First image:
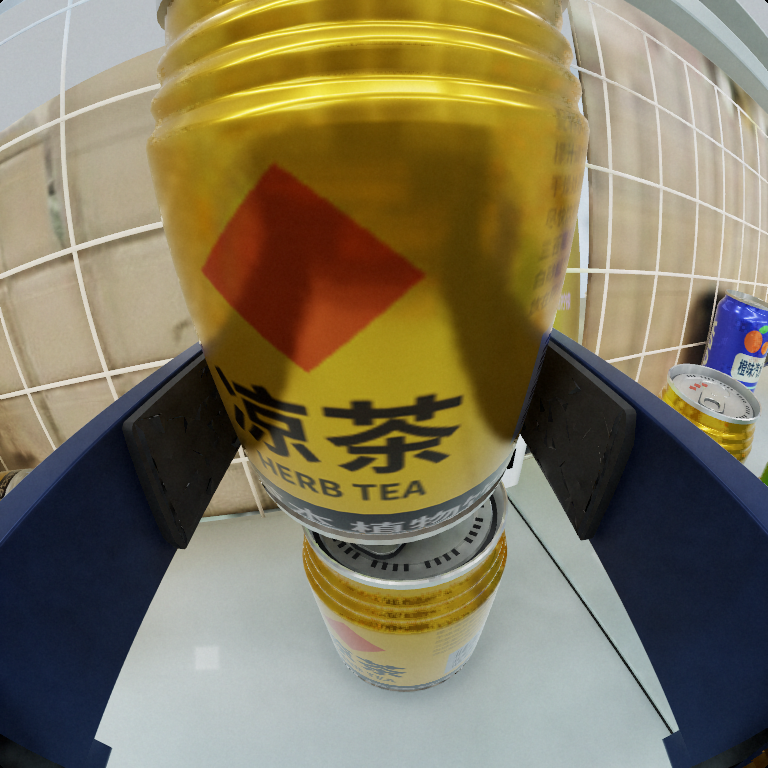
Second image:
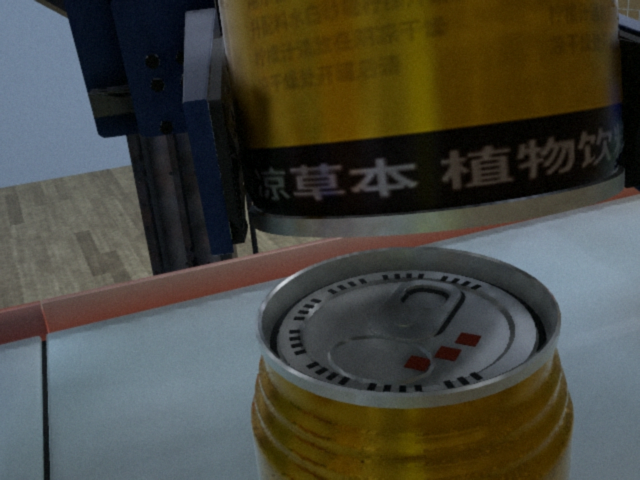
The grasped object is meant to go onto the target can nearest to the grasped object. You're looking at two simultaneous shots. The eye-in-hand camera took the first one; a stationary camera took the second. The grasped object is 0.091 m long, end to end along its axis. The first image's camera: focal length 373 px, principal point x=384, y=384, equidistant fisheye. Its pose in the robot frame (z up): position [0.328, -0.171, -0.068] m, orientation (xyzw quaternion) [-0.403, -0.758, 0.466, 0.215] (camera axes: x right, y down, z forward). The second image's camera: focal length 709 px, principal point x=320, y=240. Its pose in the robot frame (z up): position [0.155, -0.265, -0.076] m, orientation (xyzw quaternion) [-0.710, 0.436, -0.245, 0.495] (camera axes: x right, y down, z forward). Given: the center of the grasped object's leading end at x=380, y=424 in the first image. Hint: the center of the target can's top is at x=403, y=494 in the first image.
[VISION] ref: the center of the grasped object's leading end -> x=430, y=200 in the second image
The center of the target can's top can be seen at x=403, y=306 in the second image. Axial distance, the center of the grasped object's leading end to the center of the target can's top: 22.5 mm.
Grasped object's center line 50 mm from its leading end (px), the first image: x=371, y=223
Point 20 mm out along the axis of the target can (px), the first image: x=402, y=437
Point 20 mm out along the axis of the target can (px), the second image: x=399, y=211
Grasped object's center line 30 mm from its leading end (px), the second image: x=413, y=29
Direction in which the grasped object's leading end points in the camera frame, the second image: [0.12, 0.98, 0.17]
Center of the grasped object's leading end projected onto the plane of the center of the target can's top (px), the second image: x=432, y=308
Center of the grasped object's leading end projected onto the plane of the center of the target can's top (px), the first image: x=384, y=489
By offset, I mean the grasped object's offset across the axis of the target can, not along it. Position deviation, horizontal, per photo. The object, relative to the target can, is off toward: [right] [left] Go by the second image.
Right
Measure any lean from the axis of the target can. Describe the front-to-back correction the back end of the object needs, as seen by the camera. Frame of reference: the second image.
Leaning toward the camera
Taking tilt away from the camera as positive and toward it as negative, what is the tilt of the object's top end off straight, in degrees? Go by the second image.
+12°
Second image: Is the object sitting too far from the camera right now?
No
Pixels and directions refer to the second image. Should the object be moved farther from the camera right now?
Yes
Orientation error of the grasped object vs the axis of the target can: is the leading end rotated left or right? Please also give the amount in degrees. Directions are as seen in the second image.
Right, 4°
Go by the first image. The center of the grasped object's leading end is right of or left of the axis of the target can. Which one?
Left
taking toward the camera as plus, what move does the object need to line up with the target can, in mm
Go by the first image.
+3 mm
